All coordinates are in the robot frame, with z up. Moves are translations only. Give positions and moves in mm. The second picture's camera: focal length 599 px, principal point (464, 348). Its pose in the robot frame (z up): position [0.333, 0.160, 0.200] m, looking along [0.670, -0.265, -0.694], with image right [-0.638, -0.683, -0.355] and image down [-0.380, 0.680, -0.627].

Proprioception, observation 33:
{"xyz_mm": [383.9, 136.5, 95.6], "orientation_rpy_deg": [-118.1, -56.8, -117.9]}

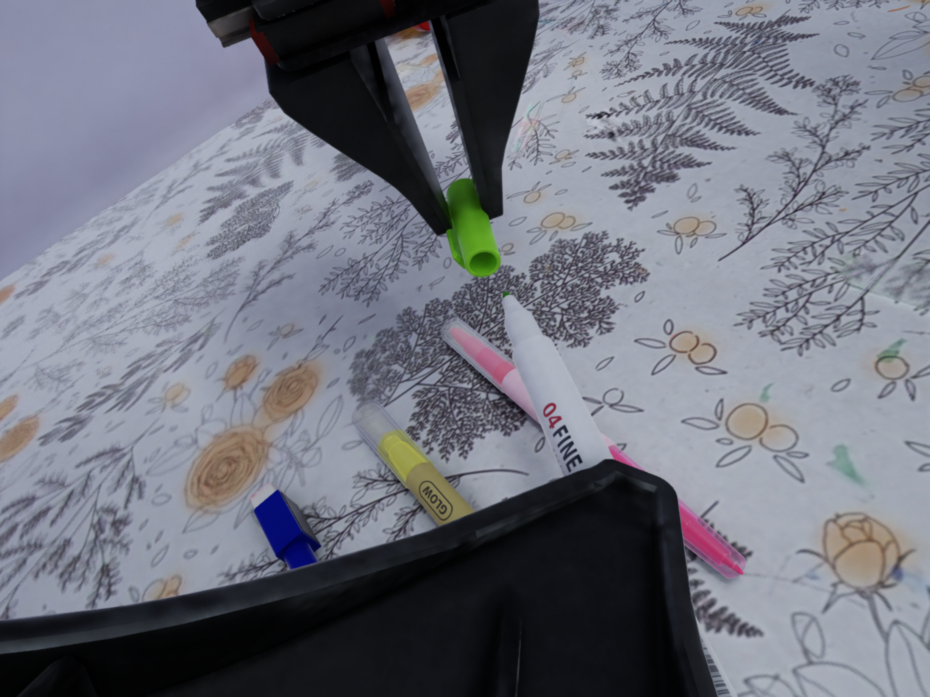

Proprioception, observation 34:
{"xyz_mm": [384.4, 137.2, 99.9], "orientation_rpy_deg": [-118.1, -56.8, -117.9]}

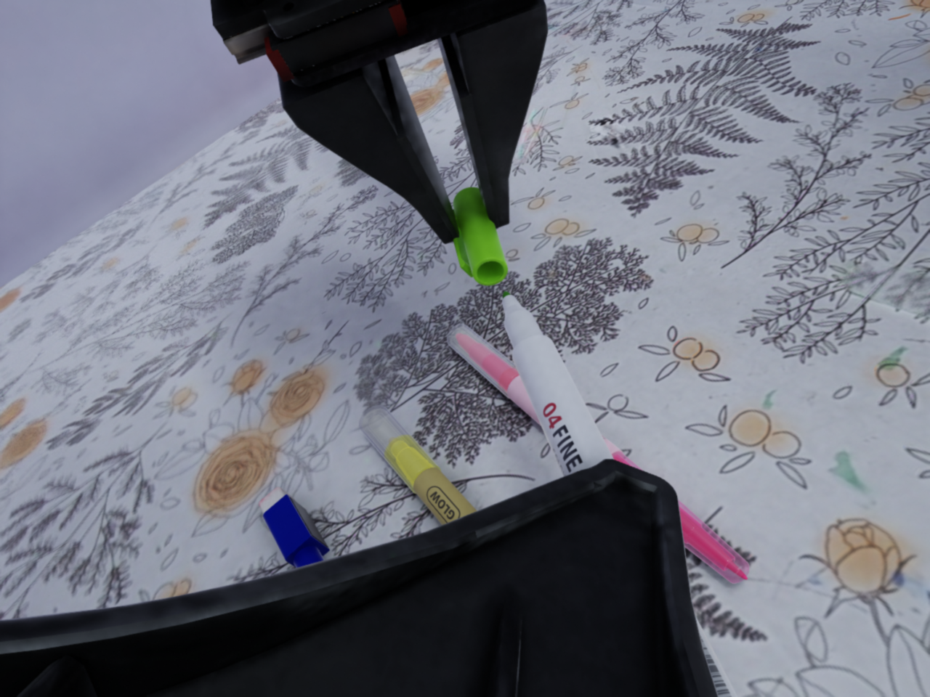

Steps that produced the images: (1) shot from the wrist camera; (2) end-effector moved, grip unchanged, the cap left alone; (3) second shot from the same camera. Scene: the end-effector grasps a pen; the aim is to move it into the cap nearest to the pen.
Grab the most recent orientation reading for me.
[-118.1, -56.8, -117.9]
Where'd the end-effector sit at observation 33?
[383.9, 136.5, 95.6]
